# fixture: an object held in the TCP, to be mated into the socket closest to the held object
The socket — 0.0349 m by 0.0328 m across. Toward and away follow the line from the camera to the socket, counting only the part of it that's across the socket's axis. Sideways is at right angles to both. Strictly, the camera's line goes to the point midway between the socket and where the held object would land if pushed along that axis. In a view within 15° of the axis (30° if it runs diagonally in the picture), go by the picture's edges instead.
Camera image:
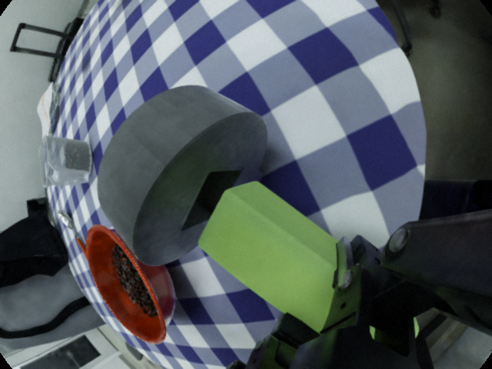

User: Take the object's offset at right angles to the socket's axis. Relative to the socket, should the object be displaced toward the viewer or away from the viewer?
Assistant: Away from the viewer
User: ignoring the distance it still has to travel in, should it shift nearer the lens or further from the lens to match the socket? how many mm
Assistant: further from the lens, 5 mm
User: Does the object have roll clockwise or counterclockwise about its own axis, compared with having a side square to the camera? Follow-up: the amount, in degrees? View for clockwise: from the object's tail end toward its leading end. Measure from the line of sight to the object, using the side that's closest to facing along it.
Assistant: Counterclockwise, 30 degrees
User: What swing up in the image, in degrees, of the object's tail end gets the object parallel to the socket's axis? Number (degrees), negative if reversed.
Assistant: 0
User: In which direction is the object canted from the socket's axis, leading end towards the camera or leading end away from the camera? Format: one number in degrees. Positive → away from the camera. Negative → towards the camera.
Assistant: -1
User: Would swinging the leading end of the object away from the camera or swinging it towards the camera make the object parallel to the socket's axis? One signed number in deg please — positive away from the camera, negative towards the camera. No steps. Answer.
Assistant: +1
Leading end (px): (225, 208)
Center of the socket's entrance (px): (212, 198)
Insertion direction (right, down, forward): [-0.77, -0.58, 0.27]
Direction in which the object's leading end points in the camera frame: [-0.78, -0.57, 0.26]
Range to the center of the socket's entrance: 10.5 cm
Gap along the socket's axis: 10 mm
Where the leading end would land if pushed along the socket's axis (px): (210, 195)
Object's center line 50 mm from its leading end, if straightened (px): (311, 275)
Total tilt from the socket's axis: 1 degree
